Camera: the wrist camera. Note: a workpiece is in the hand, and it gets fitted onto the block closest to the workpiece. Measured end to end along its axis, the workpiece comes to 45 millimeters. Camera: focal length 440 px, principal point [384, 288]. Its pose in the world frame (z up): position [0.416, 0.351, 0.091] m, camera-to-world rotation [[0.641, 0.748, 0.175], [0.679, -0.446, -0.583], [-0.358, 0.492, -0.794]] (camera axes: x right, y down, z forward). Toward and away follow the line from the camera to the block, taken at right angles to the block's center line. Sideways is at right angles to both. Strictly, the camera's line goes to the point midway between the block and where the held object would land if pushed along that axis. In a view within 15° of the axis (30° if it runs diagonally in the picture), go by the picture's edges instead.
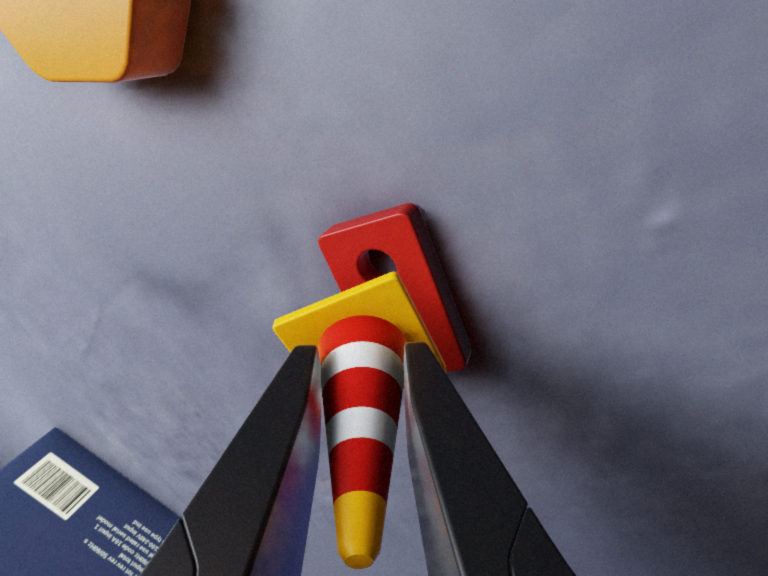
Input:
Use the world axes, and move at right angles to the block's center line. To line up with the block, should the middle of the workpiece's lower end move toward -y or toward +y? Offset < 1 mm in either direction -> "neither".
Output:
neither
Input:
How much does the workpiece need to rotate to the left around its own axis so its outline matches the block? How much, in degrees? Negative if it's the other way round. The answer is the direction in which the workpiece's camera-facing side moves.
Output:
0
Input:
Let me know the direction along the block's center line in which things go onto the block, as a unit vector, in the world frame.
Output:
[0.00, 0.00, -1.00]
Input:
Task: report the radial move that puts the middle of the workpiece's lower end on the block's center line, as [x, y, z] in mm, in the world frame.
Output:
[0.3, 0.6, 0.0]
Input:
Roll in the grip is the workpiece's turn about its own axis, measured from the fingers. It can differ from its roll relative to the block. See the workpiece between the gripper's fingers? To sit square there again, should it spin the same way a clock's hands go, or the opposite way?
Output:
It should spin the same way as a clock's hands, by 24°.
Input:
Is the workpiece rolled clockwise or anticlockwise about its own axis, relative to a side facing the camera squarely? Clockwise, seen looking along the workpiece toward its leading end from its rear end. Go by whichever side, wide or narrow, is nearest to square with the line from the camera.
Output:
anticlockwise
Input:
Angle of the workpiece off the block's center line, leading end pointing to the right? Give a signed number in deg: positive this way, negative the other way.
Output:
-20
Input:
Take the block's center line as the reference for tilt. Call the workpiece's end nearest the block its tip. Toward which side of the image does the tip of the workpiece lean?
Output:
Left
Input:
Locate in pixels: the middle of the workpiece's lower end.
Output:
[363, 343]
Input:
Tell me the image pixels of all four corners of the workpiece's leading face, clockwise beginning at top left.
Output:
[272, 319], [396, 268], [446, 366], [336, 404]
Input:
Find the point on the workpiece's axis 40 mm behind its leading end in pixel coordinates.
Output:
[359, 529]
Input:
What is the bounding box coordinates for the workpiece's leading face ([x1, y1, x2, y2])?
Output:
[272, 268, 446, 404]
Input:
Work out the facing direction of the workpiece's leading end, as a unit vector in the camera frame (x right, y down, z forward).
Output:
[-0.03, -0.54, 0.84]
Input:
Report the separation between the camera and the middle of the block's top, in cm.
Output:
10.7 cm
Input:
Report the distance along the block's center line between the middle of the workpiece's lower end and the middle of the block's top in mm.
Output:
16.0 mm
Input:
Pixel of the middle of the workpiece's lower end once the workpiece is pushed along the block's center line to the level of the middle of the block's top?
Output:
[389, 304]
